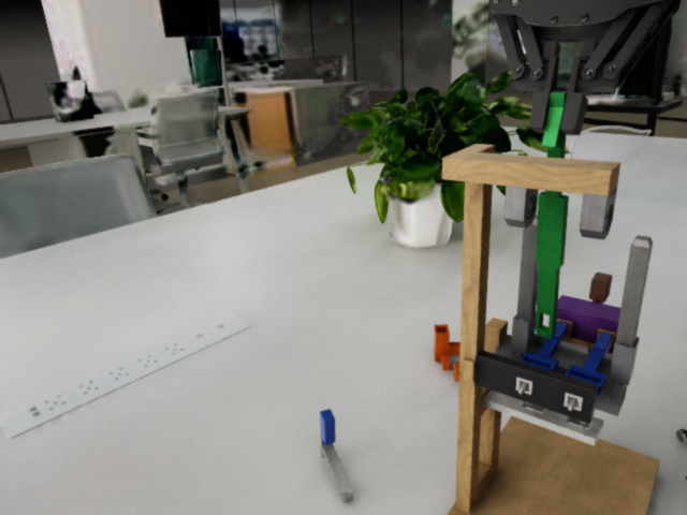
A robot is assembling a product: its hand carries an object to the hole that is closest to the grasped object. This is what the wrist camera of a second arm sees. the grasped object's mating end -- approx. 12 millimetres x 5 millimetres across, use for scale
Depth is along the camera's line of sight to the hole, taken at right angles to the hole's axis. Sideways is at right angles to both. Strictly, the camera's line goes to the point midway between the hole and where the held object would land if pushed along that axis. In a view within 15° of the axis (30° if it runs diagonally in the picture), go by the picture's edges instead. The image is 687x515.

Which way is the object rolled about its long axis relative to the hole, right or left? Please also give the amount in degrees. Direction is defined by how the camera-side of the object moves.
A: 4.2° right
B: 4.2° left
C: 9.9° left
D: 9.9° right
C

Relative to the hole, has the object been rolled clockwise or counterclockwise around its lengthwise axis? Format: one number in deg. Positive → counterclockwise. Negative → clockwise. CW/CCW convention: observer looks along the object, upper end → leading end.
-9.9

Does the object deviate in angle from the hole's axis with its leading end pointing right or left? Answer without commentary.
Right

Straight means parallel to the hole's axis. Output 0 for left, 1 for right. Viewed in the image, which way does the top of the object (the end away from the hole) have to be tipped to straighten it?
1

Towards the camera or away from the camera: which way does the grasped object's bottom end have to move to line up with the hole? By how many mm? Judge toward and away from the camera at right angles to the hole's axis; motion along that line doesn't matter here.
Towards, 2 mm

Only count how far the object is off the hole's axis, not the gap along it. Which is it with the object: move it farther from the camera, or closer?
Move it closer to the camera, 2 mm.

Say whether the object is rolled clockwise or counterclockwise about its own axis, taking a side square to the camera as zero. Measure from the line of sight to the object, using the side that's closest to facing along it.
Clockwise

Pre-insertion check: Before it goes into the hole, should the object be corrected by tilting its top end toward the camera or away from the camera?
Its top end should be tilted 6.5° away from the camera.

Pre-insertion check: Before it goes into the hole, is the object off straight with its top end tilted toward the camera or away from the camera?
Its top end is tilted 6.5° toward the camera.
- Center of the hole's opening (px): (538, 361)
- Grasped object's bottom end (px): (545, 337)
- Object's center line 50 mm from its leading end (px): (548, 272)
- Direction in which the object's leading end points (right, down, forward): [0.13, 0.88, 0.46]
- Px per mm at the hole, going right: 1.6
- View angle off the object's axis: 53.5°
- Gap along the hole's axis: 18 mm
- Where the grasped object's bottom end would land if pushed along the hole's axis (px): (542, 360)
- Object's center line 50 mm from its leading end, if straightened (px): (551, 268)
